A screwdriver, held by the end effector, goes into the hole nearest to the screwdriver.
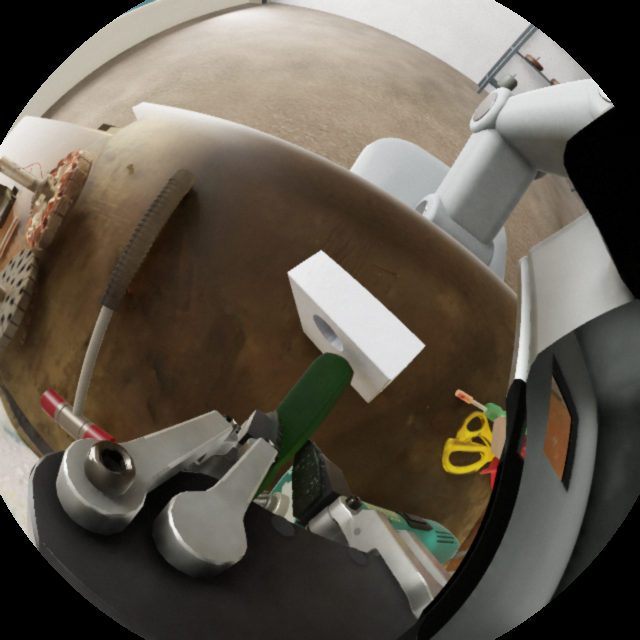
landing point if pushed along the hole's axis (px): [348, 355]
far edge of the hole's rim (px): [324, 337]
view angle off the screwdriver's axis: 68°
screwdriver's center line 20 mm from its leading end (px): [321, 387]
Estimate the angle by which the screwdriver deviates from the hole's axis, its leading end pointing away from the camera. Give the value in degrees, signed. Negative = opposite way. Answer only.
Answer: 11
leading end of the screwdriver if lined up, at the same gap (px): [320, 338]
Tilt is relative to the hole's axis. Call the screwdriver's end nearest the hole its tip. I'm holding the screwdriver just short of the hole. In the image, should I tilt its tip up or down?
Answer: Down
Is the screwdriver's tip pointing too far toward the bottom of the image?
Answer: No
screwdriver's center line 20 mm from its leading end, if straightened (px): [314, 382]
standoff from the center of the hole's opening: 5 mm
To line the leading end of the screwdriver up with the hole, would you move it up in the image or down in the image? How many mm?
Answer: 18 mm up
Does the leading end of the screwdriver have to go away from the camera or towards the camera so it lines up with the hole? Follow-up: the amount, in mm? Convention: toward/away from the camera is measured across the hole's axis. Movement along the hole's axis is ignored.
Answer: Hard to tell from this view: somewhere between 2 mm away and 13 mm away. I'd look again from closer, or from another side.
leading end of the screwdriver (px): [341, 360]
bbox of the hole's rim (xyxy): [313, 314, 343, 351]
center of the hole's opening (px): [327, 333]
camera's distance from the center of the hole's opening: 15.3 cm
